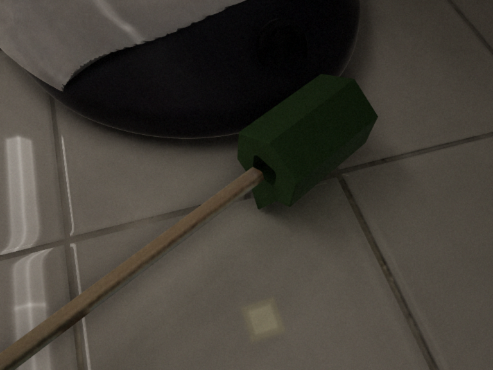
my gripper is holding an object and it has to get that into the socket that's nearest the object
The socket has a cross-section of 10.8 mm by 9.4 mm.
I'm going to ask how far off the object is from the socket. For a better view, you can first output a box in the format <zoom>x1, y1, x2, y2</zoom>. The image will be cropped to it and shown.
<zoom>180, 110, 310, 240</zoom>
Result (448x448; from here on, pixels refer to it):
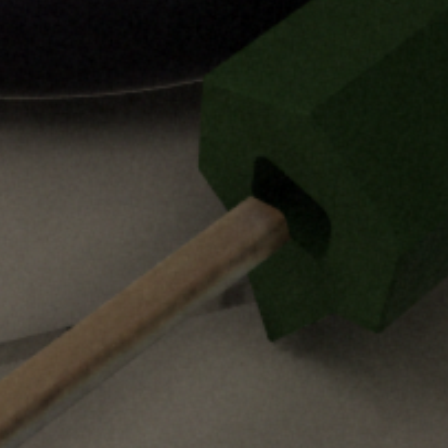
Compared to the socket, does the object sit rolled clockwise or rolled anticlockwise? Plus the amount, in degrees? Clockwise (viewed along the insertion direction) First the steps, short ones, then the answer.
Across its leading end, its midline runs from [264, 202] to [273, 234]
Matched to the socket, that would run from [271, 207] to [267, 230]
So it's rolled about 26° anticlockwise
=> Anticlockwise, 26 degrees
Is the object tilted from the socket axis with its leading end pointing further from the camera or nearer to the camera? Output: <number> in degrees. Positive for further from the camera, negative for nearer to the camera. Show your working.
If it were straight, the object would be seen about 66° from end-on
It's seen about 64° from end-on
Its rear end leans 66 - 64 = 2° nearer to the camera, so its leading end points further from the camera
=> +2
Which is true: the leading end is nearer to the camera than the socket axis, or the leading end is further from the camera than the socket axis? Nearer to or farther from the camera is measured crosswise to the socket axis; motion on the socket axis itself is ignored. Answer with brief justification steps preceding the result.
Leading end at [269, 218], socket at [290, 208]
Gap along the axis ≈ 3.9 mm
Pushed straight in, it lands at [298, 196]
Its miss has a component of 13.4 px nearer to the camera
Scale that way ≈ 4.4 px/mm
Offset = 13.4 / 4.4 = 3.0 mm
=> Nearer
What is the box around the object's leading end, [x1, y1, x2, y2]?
[248, 196, 290, 241]
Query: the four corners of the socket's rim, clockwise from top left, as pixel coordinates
[256, 147], [334, 218], [324, 267], [250, 200]
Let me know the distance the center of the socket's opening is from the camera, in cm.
14.6 cm
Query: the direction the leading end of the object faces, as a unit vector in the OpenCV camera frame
[0.73, -0.55, 0.41]
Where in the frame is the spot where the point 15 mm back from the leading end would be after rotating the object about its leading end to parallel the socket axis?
[152, 309]
